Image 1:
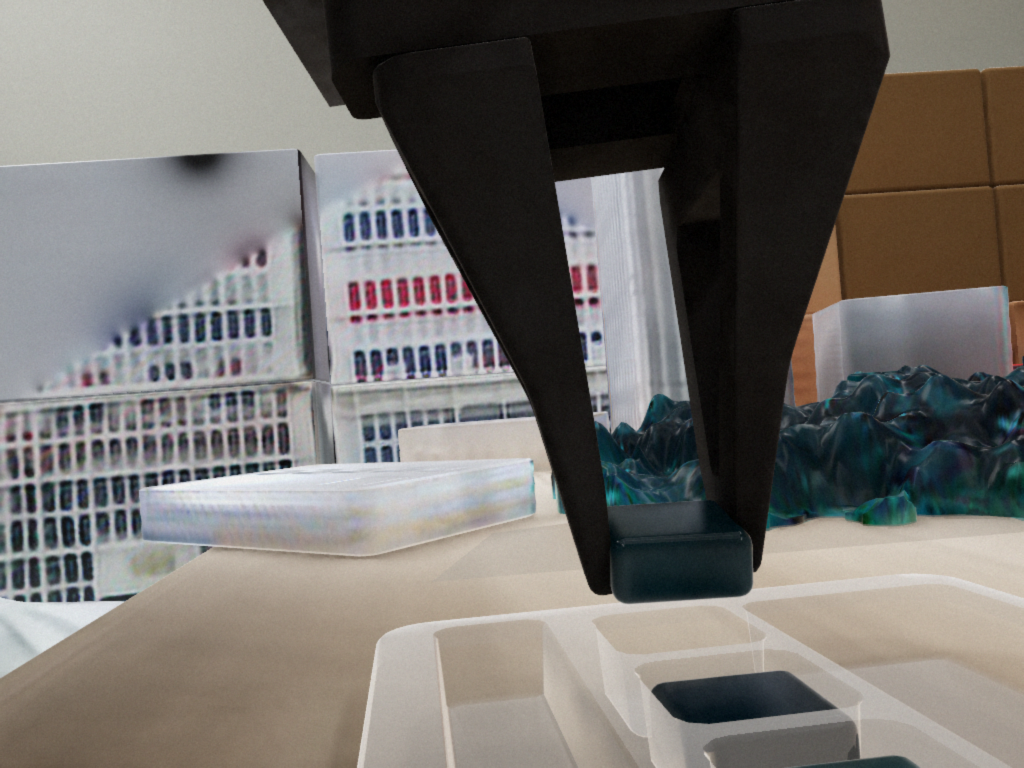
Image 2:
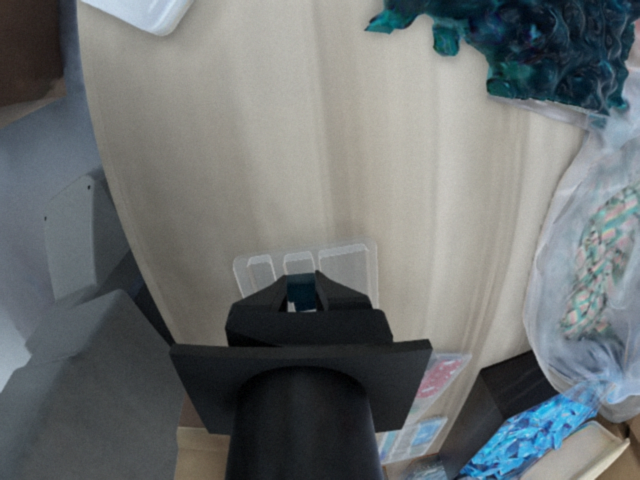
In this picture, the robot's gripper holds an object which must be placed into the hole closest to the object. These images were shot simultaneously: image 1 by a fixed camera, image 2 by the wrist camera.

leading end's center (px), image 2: [300, 282]
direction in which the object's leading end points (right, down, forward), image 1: [0.06, 0.99, 0.13]
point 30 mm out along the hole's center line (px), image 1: [659, 436]
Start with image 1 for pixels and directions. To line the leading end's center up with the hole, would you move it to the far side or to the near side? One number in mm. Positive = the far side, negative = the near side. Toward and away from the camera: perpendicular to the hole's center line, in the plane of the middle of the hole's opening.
2.3
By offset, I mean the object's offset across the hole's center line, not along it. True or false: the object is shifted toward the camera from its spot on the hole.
True
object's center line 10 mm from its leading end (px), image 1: [669, 517]
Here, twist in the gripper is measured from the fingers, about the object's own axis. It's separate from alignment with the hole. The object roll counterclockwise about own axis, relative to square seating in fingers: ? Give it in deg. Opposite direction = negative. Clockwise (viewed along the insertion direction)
1.5
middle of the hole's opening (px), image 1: [674, 627]
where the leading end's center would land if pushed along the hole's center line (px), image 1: [675, 631]
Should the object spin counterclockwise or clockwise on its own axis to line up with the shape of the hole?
counterclockwise
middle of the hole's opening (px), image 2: [300, 273]
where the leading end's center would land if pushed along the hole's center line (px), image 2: [300, 276]
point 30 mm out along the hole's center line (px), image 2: [302, 299]
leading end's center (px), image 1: [671, 580]
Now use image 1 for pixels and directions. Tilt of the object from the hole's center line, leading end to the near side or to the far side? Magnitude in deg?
far side, 8.4°
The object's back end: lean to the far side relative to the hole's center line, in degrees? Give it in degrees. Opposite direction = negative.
-8.4
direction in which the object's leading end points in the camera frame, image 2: [-0.12, -0.59, 0.80]
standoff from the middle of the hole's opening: 7.9 mm
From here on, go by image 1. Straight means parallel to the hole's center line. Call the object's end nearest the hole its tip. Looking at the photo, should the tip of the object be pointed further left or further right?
It should be pointed further right.
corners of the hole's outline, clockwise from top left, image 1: [589, 617], [716, 604], [772, 639], [623, 656]
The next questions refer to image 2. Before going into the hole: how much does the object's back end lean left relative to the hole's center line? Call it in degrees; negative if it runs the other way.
-0.6
